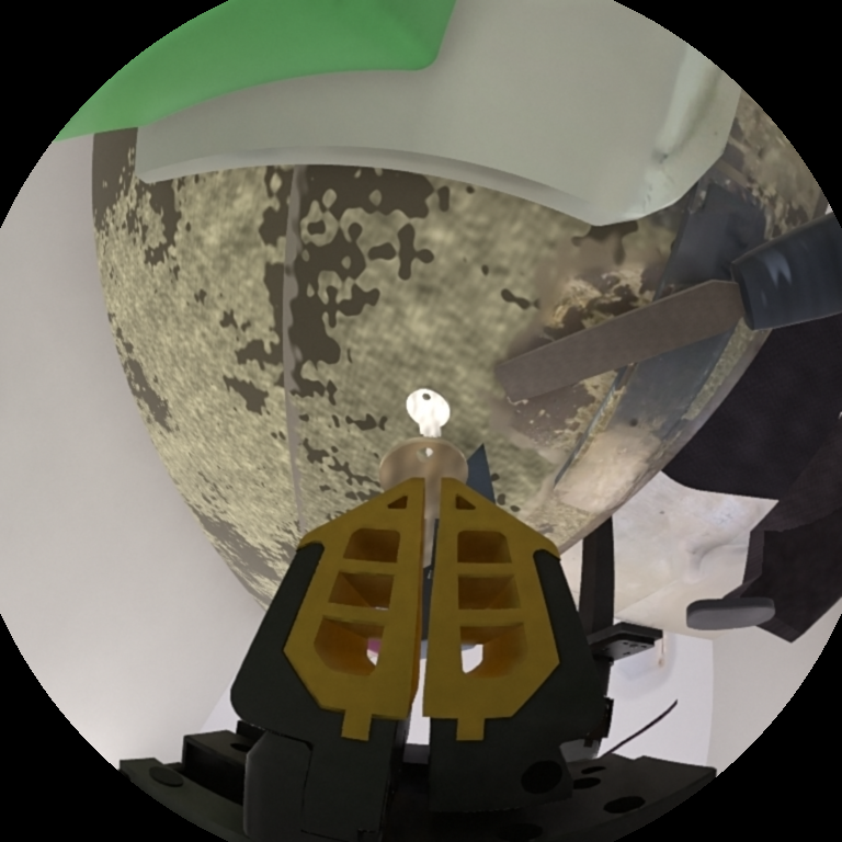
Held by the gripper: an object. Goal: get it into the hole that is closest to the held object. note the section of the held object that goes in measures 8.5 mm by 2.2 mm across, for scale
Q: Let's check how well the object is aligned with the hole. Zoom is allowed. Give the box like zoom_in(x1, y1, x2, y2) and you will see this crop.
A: zoom_in(370, 490, 500, 620)
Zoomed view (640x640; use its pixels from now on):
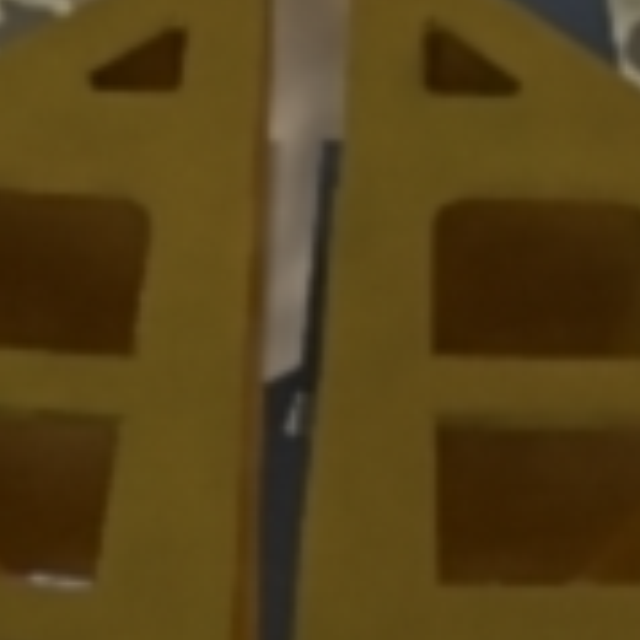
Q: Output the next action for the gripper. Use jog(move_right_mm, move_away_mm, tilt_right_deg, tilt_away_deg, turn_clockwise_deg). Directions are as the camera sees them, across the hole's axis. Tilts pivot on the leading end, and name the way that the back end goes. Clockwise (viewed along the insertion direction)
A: jog(8.9, -2.6, 1, -5, 22)
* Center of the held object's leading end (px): (249, 374)
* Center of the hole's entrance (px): (354, 428)
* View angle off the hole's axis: 25°
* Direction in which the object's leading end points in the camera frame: [-0.02, 0.84, 0.54]
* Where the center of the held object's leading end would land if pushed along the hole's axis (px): (248, 386)
